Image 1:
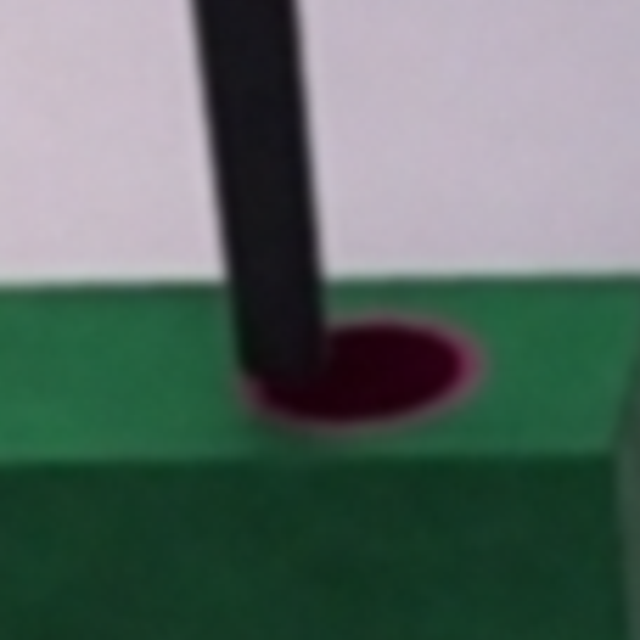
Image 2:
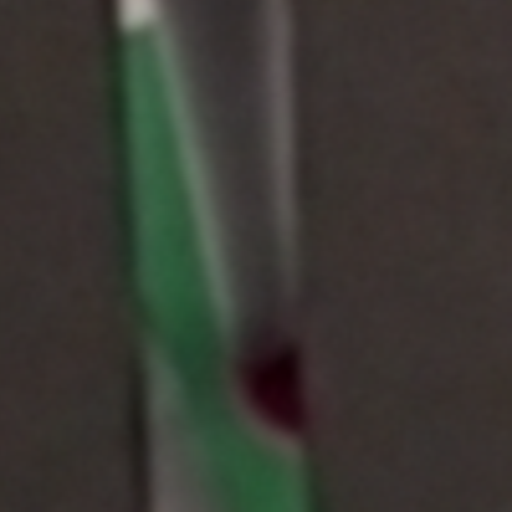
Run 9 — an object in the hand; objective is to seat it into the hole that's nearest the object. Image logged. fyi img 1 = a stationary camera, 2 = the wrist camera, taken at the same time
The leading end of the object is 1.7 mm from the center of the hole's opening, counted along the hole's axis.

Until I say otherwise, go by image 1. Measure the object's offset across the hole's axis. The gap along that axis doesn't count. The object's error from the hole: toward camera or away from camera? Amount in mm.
Toward camera, 2.4 mm.
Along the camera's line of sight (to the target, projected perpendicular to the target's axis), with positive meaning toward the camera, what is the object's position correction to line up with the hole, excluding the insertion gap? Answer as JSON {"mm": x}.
{"mm": -2.4}
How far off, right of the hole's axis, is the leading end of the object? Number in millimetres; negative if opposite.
-4.2
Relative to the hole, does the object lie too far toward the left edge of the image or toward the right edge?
It lies too far toward the left edge.
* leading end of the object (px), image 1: (284, 372)
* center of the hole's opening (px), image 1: (360, 372)
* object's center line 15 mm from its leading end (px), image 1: (258, 134)
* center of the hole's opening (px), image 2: (317, 361)
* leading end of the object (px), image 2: (259, 330)
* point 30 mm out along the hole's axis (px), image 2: (316, 253)
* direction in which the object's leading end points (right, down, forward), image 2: [-0.02, 0.43, 0.90]
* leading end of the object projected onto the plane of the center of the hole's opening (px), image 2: (260, 335)
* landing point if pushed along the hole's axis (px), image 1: (287, 400)
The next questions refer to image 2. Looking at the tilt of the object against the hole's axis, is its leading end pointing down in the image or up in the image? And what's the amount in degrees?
0 degrees
